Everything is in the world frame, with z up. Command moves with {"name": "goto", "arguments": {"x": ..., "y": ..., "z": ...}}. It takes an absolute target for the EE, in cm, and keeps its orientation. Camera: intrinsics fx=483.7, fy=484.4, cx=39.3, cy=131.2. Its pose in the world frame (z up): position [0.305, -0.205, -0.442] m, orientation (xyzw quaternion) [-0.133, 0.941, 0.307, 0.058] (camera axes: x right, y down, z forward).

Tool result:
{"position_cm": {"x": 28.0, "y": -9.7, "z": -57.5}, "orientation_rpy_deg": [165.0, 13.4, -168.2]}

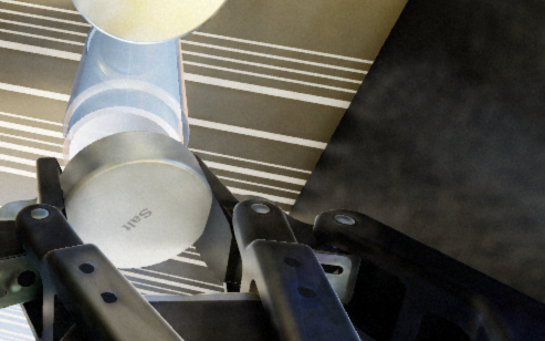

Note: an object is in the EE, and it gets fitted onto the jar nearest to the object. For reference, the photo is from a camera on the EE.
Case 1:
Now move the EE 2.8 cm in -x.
{"name": "goto", "arguments": {"x": 25.2, "y": -9.7, "z": -57.5}}
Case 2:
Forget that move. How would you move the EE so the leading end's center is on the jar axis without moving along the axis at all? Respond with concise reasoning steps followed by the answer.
Now at {"x": 28.0, "y": -9.7, "z": -57.5}
Move by {"x": 0.3, "y": -0.2, "z": 0.0}
x: 28.0 + 0.3 = 28.3
y: -9.7 - 0.2 = -9.9
z: -57.5 + 0.0 = -57.5
Answer: {"name": "goto", "arguments": {"x": 28.3, "y": -9.9, "z": -57.5}}
